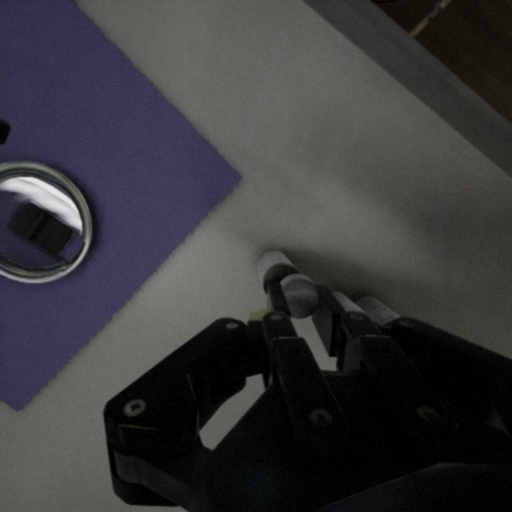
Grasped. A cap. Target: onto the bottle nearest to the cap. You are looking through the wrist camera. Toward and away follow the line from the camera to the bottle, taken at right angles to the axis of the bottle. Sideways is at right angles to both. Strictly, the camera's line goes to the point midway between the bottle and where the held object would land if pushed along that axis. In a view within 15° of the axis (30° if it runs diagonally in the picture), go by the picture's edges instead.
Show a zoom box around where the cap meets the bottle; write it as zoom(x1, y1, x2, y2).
zoom(250, 240, 350, 340)
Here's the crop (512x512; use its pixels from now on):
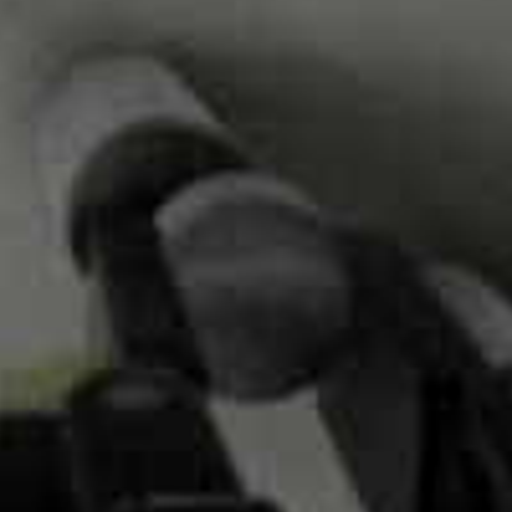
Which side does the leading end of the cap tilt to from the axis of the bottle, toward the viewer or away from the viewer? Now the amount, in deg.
0.5° away
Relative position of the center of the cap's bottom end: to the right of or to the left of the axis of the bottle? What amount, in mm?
4 mm right
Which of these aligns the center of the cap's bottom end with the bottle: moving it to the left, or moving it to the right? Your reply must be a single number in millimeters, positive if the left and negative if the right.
+4
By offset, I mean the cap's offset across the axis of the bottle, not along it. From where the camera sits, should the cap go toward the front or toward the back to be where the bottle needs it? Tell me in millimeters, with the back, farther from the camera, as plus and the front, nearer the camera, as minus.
-3 mm
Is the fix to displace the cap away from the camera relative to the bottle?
No
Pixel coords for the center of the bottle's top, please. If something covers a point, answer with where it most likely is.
(182, 247)
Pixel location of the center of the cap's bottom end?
(234, 269)
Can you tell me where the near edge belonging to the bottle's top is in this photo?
(146, 187)
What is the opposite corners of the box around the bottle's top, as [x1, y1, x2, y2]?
[111, 177, 253, 316]
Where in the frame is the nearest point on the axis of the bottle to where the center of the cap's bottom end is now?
(191, 264)
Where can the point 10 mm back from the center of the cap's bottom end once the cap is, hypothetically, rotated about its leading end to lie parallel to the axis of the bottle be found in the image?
(252, 296)
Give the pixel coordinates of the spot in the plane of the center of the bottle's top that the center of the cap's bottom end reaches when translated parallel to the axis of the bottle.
(223, 252)
